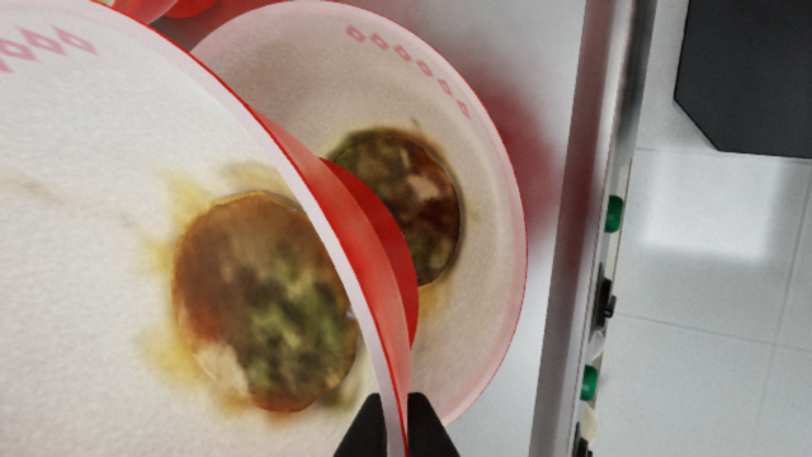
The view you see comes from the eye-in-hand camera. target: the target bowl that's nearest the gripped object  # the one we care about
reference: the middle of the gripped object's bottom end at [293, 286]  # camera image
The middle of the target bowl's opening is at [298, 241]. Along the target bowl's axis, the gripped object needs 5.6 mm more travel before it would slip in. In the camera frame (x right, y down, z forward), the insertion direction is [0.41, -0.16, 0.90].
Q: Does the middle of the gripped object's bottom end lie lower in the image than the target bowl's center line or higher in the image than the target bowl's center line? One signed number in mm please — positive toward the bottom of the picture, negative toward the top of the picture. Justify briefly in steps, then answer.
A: Leading end at [293, 286], target bowl at [298, 241]
Gap along the axis ≈ 5.6 mm
Pushed straight in, it lands at [302, 283]
Its miss has a component of 40.1 px toward the bottom of the picture
Scale that way ≈ 2.54 px/mm
Offset = 40.1 / 2.54 = 15.8 mm
Answer: 15.8
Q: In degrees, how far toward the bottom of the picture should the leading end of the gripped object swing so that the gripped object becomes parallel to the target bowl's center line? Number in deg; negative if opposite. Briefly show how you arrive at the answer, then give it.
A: Leading end at [293, 286]
50 mm back along its center line: [201, 331]
If it were straight, that would be at [198, 328]
The difference has a component of 4.0 px toward the bottom of the picture
At about 3.26 px/mm, that's 4.0 / 3.26 = 1.2 mm
Its tail end leans asin(1.2 / 50) = 1° that way, so its leading end points toward the top of the picture
Answer: 1
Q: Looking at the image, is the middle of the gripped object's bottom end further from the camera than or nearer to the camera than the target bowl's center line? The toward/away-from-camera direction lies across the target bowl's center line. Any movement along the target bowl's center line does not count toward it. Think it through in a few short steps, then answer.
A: Leading end at [293, 286], target bowl at [298, 241]
Gap along the axis ≈ 5.6 mm
Pushed straight in, it lands at [302, 283]
Its miss has a component of 11.3 px further from the camera
Scale that way ≈ 2.06 px/mm
Offset = 11.3 / 2.06 = 5.5 mm
Answer: further
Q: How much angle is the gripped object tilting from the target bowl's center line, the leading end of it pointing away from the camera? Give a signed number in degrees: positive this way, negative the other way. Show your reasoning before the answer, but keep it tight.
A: Leading end at [293, 286]
50 mm back along its center line: [201, 331]
If it were straight, that would be at [198, 328]
The difference has a component of 2.1 px nearer to the camera
At about 2.34 px/mm, that's 2.1 / 2.34 = 0.9 mm
Its tail end leans asin(0.9 / 50) = 1° that way, so its leading end points further from the camera
Answer: 1
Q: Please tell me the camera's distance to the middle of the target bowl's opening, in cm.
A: 22.5 cm
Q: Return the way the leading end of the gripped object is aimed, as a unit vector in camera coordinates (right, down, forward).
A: [0.39, -0.18, 0.90]
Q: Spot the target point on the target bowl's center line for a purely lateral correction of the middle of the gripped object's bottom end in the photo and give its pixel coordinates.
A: [290, 244]
